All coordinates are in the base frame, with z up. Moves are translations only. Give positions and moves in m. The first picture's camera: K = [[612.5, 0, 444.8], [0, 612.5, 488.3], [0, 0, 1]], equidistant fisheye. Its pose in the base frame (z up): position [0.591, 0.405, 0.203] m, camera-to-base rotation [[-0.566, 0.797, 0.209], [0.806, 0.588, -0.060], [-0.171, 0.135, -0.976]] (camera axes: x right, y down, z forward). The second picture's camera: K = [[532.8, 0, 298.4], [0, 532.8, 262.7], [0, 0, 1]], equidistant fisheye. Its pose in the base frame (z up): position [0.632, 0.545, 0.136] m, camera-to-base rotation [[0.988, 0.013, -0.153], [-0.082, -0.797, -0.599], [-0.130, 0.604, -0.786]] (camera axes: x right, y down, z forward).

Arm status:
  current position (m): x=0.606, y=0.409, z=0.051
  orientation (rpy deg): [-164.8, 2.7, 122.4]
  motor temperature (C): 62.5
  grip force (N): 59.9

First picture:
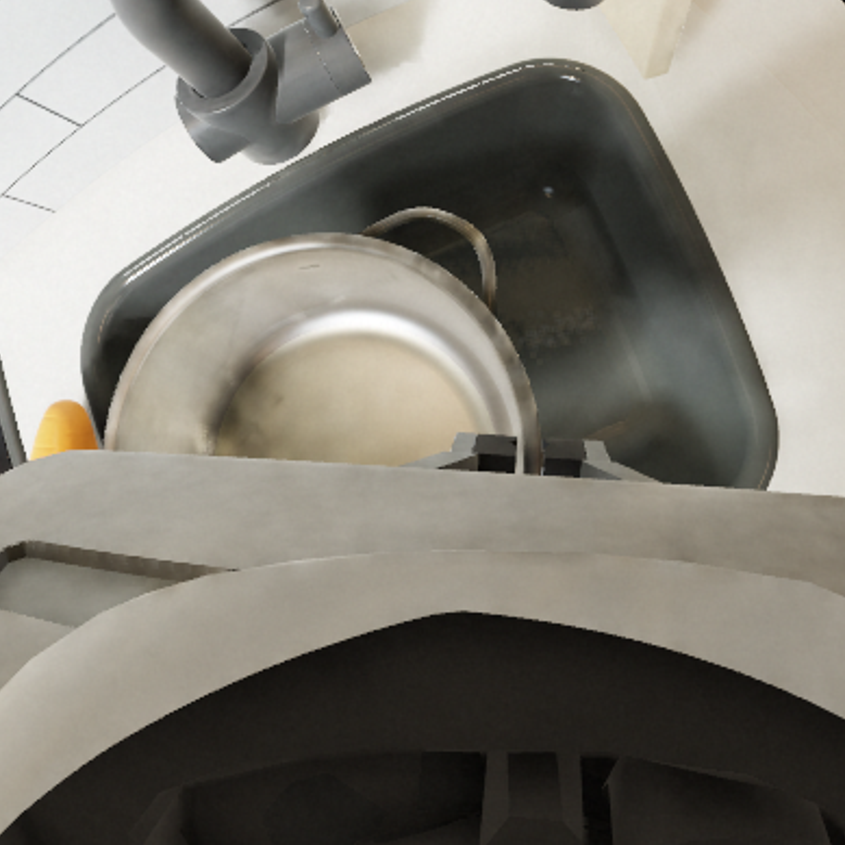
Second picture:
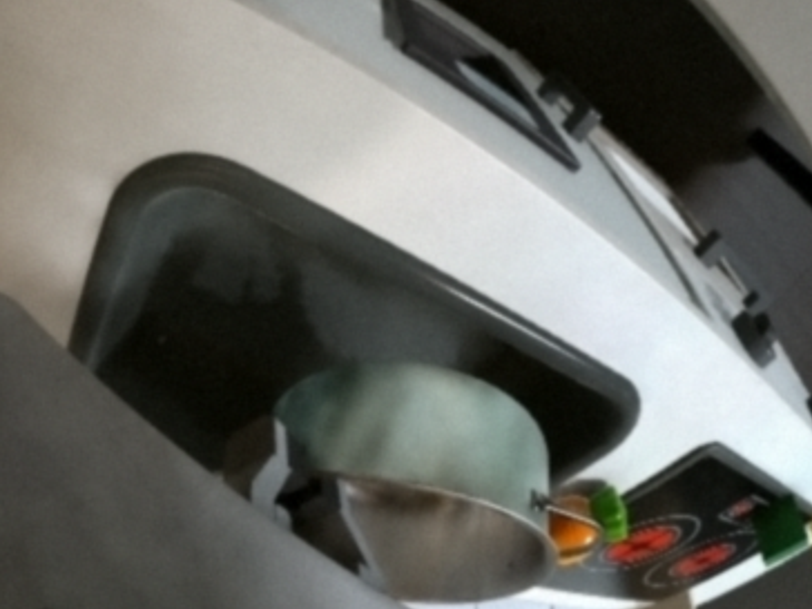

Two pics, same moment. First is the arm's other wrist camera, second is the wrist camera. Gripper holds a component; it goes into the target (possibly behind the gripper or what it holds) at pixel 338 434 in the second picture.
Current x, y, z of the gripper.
x=0.606, y=0.409, z=0.051
